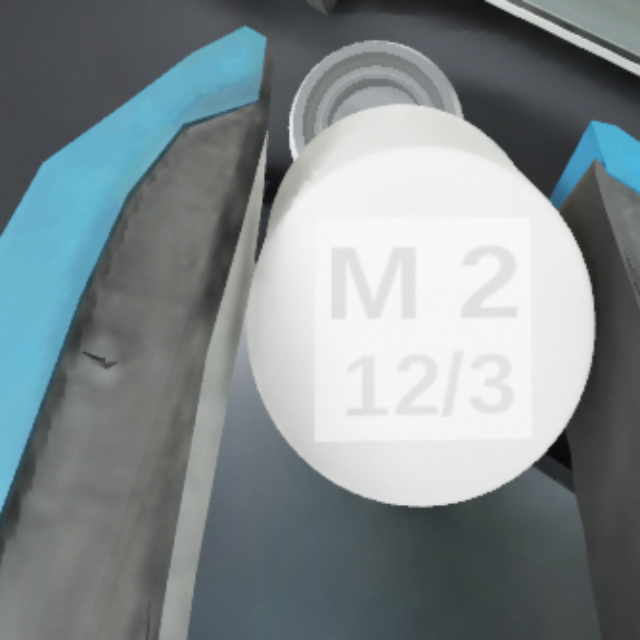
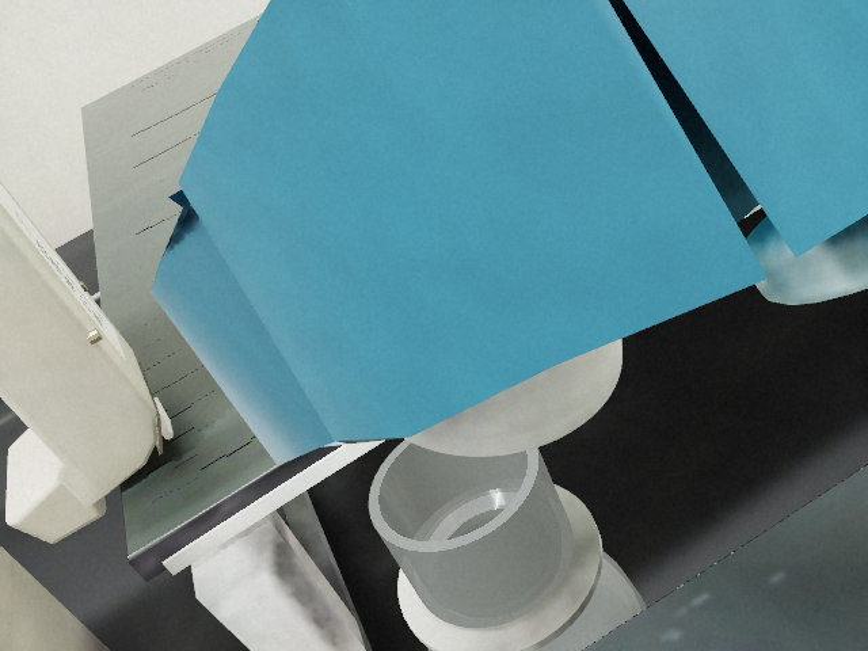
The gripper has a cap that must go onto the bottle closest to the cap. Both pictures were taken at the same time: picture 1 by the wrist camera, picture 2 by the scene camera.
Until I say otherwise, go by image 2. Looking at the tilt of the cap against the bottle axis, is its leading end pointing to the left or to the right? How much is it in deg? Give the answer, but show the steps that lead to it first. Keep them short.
Leading end at [491, 358]
10 mm back along its center line: [483, 310]
If it were straight, that would be at [470, 310]
The difference has a component of 11.4 px to the right
At about 6.46 px/mm, that's 11.4 / 6.46 = 1.8 mm
Its rear end leans asin(1.8 / 10) = 10° that way, so its leading end points to the left
=> 10 degrees left

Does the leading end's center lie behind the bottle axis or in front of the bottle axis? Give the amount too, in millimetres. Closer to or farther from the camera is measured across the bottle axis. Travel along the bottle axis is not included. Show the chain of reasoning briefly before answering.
Leading end at [491, 358], bottle at [451, 476]
Gap along the axis ≈ 30.2 mm
Pushed straight on, it lands at [545, 481]
Its miss has a component of 45.3 px toward the viewer
Scale that way ≈ 3.77 px/mm
Offset = 45.3 / 3.77 = 12.0 mm
=> 12.0 mm in front

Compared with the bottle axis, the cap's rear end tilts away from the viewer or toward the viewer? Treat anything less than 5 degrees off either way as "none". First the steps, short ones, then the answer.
Leading end at [491, 358]
10 mm back along its center line: [483, 310]
If it were straight, that would be at [470, 310]
The difference has a component of 4.7 px toward the viewer
At about 3.53 px/mm, that's 4.7 / 3.53 = 1.3 mm
Its rear end leans asin(1.3 / 10) = 7° that way, so its leading end points away from the viewer
=> toward

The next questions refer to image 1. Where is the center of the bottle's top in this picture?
[374, 123]

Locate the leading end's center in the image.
[402, 238]

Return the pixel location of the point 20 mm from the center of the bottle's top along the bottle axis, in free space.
[372, 118]

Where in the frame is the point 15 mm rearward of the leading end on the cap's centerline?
[412, 280]

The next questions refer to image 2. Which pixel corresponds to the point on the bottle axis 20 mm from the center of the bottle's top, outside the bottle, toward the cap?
[412, 402]

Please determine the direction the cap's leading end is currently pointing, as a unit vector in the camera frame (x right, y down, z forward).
[0.16, 0.76, 0.63]

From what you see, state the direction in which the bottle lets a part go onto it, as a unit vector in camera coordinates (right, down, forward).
[0.36, 0.76, 0.54]

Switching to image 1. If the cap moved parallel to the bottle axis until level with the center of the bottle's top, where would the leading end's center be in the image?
[398, 218]

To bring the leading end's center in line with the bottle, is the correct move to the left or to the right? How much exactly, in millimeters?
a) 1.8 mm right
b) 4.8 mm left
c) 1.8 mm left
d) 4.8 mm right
b

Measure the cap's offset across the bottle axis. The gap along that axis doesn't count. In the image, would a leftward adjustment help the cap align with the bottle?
Yes

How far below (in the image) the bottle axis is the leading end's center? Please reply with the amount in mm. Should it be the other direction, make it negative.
18.9

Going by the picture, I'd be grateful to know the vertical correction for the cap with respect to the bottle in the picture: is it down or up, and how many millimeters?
Up, 18.9 mm

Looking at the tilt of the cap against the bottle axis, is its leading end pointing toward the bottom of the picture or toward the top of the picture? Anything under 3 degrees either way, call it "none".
up

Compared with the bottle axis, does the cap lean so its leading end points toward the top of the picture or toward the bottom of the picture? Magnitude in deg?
12 degrees up
